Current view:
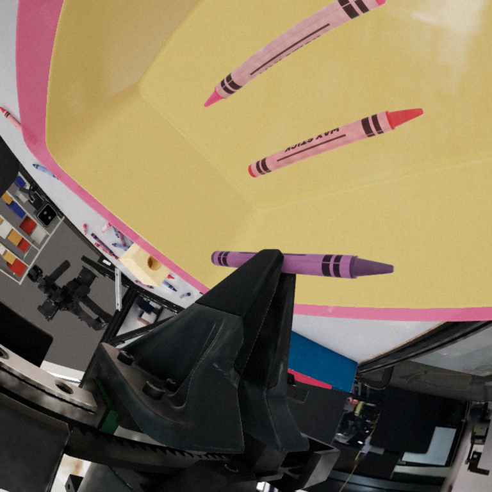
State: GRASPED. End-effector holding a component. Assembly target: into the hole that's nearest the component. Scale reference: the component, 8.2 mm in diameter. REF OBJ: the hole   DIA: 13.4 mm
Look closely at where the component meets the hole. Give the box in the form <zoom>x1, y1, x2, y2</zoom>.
<zoom>130, 190, 290, 350</zoom>
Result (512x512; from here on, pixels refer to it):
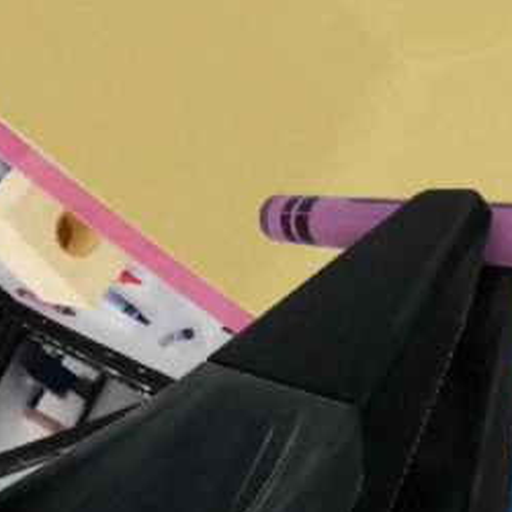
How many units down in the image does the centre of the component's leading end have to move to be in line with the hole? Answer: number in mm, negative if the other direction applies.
0.4
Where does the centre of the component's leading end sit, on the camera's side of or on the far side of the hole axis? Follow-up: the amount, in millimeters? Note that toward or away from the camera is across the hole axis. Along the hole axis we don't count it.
2.1 mm to the far side
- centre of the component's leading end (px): [276, 217]
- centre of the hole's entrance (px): [79, 231]
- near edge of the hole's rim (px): [55, 232]
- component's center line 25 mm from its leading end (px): [376, 225]
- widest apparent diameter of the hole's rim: 53 px
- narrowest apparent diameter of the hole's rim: 47 px
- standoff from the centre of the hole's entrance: 84.4 mm
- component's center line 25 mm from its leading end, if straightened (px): [374, 211]
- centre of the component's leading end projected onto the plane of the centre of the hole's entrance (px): [87, 229]
